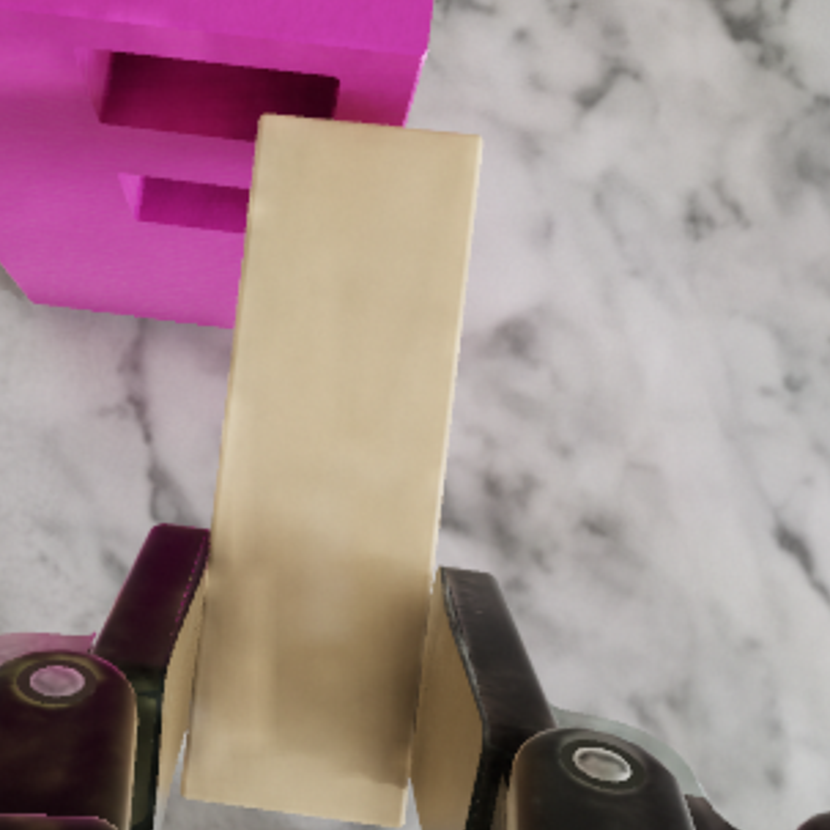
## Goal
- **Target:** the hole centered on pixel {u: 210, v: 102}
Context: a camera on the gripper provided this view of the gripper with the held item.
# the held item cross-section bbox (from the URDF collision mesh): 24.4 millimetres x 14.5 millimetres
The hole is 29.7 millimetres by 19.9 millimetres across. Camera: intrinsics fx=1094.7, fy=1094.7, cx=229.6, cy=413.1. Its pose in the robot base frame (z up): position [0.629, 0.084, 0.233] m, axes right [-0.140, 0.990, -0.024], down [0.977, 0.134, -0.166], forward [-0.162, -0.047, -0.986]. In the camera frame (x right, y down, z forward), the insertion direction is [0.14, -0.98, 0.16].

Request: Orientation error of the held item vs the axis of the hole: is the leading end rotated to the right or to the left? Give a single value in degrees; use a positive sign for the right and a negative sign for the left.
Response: -1

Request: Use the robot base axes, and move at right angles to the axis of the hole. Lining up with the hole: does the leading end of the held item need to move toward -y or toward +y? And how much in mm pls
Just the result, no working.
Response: -y, 18.8 mm

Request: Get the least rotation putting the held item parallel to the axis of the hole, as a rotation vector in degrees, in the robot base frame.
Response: [0, -9, -1]

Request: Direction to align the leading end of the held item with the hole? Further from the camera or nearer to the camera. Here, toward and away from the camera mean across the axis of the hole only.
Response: further

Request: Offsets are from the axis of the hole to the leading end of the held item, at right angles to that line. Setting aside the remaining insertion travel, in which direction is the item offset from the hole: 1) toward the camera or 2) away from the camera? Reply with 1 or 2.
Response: 1

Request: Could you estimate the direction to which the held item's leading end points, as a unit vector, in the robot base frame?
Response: [-0.99, -0.02, 0.15]

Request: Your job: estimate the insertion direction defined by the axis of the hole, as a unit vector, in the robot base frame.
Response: [-1.00, 0.00, 0.00]

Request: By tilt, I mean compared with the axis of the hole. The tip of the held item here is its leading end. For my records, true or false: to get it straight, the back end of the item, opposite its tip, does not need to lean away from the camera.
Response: True

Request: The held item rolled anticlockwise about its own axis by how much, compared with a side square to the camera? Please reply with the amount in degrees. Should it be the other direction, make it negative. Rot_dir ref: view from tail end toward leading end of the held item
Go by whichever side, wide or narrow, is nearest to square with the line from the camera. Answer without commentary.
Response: -2

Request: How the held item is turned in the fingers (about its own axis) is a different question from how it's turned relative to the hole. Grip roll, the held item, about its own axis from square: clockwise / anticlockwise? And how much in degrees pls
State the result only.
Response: anticlockwise, 1°

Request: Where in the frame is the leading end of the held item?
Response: [367, 140]

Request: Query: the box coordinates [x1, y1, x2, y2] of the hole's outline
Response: [72, 46, 340, 151]

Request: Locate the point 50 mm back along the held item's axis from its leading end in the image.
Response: [316, 574]

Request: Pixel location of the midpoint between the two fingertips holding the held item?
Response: [311, 624]

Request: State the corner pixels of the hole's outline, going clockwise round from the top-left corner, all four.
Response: [72, 46], [340, 77], [330, 151], [99, 123]

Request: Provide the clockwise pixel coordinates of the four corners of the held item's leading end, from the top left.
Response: [259, 111], [485, 133], [464, 166], [263, 146]

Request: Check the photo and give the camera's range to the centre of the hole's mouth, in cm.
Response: 13.5 cm

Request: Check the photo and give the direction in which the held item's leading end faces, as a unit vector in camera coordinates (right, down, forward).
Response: [0.12, -0.99, 0.01]

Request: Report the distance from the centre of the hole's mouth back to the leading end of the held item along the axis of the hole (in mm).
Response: 3.5 mm

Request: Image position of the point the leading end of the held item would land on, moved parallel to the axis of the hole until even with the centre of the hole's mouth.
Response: [370, 111]

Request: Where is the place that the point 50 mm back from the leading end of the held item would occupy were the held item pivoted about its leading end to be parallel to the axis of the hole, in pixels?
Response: [311, 577]
